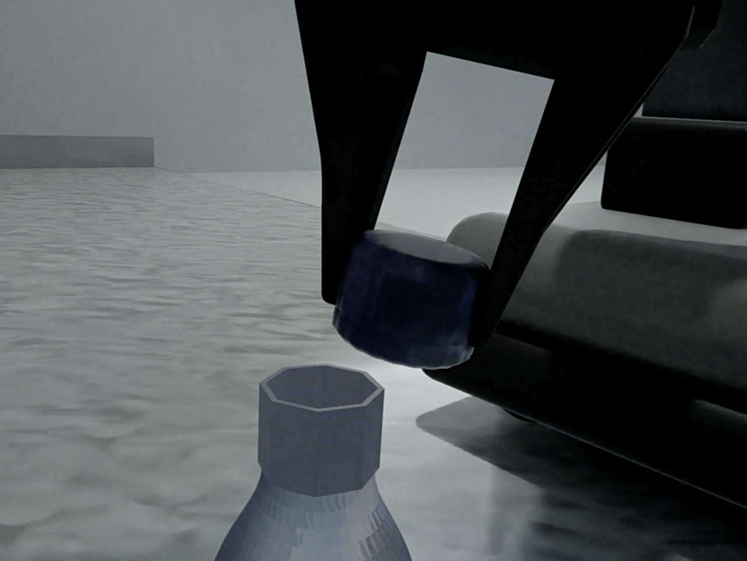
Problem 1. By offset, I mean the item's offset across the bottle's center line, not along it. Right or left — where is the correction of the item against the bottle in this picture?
Left
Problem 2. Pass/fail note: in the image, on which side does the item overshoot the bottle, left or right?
Right
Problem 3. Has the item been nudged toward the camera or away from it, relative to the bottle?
Away from it
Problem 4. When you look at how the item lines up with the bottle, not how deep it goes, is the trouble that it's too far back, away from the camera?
Yes
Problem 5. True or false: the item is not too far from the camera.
False
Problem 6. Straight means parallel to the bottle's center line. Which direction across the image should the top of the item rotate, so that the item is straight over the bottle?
Left
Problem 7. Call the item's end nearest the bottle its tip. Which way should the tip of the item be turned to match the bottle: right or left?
Right
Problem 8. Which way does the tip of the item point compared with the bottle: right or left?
Left
